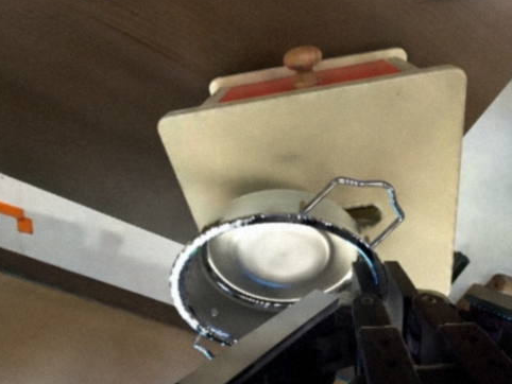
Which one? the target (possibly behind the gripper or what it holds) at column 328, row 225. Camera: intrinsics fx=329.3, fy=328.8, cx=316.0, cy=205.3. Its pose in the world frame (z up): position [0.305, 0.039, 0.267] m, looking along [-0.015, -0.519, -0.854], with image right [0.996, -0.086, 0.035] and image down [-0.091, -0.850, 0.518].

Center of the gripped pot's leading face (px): (283, 253)
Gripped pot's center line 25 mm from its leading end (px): (281, 290)
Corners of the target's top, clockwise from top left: (150, 121), (469, 67), (451, 298), (238, 327)
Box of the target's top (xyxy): [150, 67, 469, 327]
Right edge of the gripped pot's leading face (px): (361, 251)
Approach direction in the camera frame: [-0.03, -0.52, 0.85]
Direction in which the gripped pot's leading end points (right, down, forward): [-0.04, -0.60, 0.80]
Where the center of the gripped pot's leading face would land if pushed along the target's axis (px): (285, 233)
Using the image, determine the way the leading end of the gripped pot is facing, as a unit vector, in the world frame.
[0.01, 0.09, -1.00]
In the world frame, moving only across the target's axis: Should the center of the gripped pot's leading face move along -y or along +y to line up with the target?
+y
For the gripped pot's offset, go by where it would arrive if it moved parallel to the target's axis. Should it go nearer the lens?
Yes
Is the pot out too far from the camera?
Yes
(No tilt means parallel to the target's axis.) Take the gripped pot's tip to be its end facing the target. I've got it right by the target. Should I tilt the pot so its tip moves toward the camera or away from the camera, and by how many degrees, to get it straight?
Tip away from the camera, 5.4°
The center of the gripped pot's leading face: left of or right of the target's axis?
Left
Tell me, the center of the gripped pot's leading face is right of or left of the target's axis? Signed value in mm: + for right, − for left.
-24.9
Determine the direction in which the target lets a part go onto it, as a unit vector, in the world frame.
[0.00, 0.00, -1.00]
